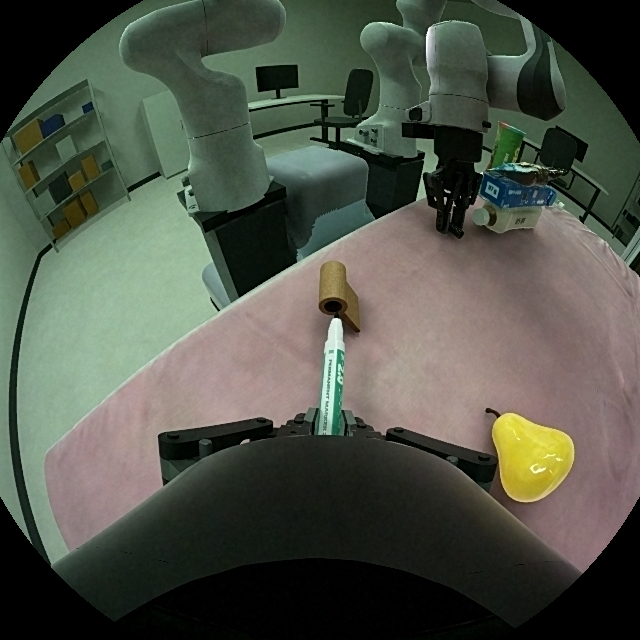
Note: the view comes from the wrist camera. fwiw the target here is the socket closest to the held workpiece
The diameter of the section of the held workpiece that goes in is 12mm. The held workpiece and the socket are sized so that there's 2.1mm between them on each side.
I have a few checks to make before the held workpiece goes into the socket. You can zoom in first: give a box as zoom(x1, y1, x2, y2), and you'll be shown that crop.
zoom(290, 260, 390, 360)
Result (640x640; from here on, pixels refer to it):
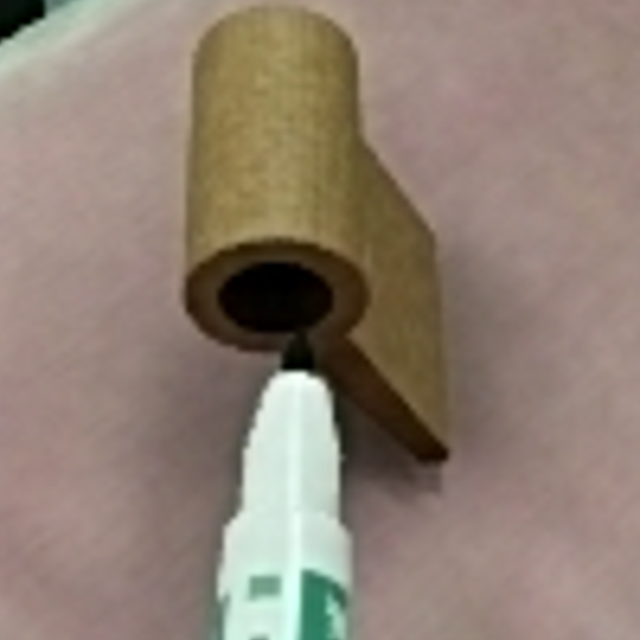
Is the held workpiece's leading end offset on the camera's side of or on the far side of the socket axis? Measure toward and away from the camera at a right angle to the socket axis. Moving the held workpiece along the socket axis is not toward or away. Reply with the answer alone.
Camera's side
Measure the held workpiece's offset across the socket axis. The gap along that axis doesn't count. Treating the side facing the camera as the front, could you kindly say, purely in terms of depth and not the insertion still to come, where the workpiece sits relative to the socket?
In front of it
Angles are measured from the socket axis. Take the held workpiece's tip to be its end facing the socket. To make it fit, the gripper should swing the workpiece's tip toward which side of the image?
Left
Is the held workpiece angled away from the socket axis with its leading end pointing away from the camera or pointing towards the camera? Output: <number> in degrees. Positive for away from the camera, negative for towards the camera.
0
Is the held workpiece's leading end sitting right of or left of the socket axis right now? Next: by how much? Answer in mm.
3.3 mm right
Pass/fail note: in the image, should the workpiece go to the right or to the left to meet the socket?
To the left
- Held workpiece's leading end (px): [300, 334]
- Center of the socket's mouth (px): [275, 299]
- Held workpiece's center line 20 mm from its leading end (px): [292, 461]
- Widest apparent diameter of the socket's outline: 115 px
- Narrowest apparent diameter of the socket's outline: 72 px
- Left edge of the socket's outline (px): [218, 299]
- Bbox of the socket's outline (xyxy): [218, 262, 333, 334]
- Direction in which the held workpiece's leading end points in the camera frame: [0.09, -0.81, 0.58]
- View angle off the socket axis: 51°
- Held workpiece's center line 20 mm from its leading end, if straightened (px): [301, 460]
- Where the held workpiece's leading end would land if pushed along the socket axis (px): [299, 273]
